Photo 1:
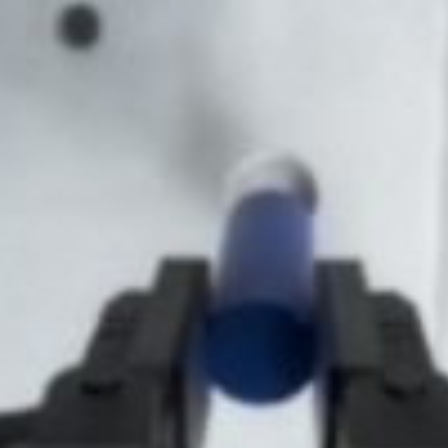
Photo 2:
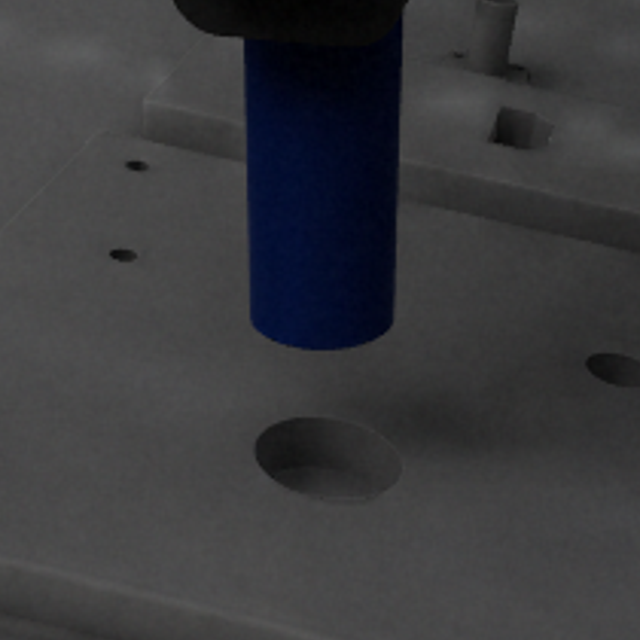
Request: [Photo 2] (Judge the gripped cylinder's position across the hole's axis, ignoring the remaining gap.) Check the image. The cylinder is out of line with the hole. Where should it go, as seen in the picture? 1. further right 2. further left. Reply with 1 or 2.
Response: 1
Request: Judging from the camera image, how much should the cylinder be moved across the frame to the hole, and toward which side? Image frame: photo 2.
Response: 3.2 mm toward the right
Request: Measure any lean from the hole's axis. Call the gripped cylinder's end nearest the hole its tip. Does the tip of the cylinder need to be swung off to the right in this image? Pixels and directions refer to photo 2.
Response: No.
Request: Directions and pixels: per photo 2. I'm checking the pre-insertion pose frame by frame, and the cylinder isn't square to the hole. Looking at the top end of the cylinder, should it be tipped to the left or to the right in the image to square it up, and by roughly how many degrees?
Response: To the right, about 7.8°
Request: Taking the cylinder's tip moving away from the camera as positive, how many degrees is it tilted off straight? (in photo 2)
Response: -2.3°
